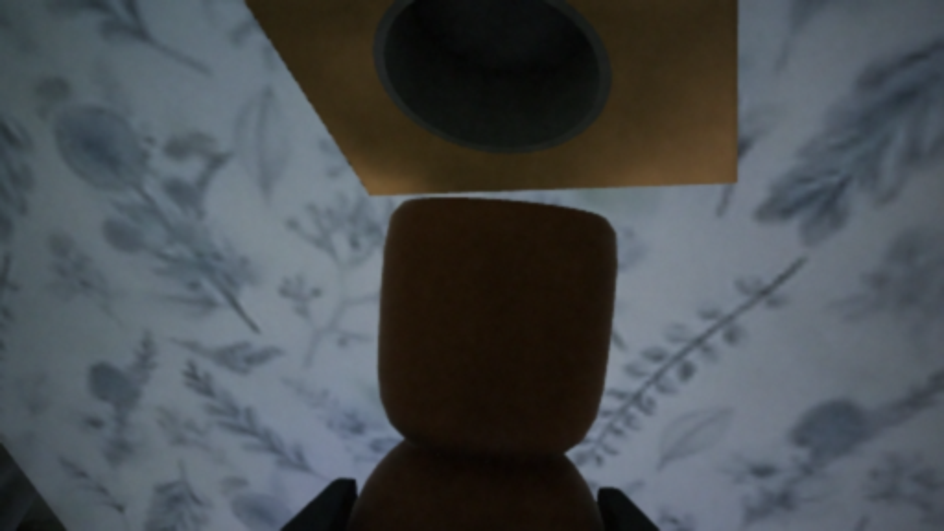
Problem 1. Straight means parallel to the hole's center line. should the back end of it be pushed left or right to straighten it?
left
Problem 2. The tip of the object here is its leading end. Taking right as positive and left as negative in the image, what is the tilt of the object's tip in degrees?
-7°
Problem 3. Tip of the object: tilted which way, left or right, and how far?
7° to the left
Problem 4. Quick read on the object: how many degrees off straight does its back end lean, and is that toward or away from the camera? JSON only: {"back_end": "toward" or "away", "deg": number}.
{"back_end": "away", "deg": 28}
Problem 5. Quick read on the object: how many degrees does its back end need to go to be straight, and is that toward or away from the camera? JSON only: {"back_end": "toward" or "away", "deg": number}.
{"back_end": "toward", "deg": 28}
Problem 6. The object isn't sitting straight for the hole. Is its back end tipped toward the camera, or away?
Away
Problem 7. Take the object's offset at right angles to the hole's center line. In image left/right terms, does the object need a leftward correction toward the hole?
Yes
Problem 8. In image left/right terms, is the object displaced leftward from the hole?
No
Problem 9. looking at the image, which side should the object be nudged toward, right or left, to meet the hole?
left
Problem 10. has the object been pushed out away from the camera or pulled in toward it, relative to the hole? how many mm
pushed out away from the camera, 1 mm
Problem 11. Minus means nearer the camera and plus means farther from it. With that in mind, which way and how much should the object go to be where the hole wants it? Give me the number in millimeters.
-1 mm
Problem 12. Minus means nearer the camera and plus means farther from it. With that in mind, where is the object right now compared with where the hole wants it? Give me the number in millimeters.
+1 mm
